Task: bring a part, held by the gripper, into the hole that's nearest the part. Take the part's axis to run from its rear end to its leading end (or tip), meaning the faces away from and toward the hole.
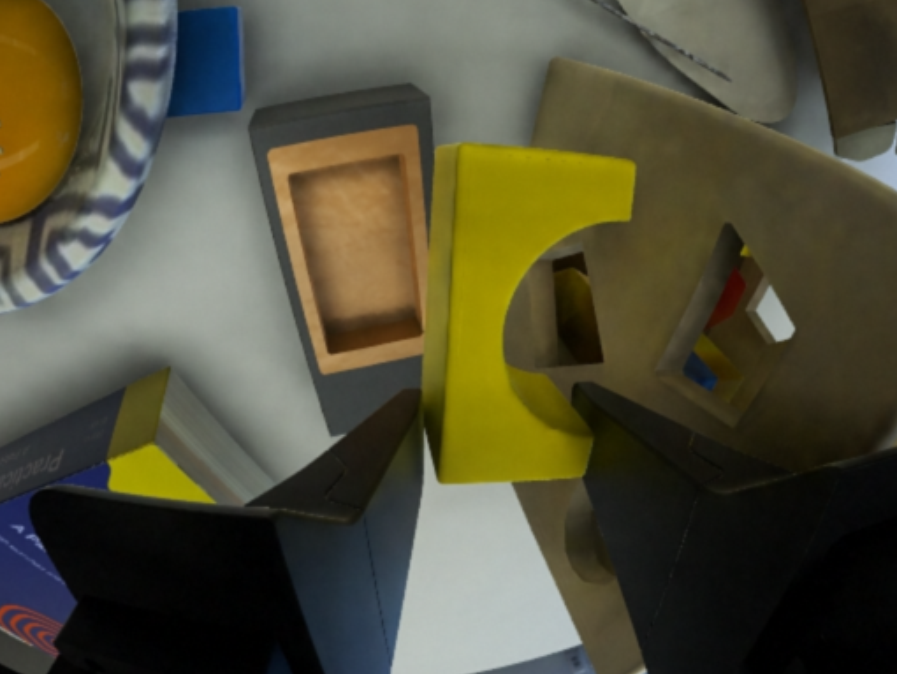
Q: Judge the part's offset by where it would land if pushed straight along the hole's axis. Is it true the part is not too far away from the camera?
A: Yes
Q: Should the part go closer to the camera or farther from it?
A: Farther
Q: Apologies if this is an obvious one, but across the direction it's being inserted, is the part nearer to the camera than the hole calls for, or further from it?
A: nearer
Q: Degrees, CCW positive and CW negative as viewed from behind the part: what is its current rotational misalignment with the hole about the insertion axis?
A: -11°
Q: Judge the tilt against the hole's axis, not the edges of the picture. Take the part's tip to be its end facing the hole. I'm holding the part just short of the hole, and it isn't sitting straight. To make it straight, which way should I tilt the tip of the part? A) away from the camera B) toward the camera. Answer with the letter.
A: B
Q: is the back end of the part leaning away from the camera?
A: no
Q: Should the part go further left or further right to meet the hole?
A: left
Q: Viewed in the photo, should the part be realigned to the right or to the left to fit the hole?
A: Left
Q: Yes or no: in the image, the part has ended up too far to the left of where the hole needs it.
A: No
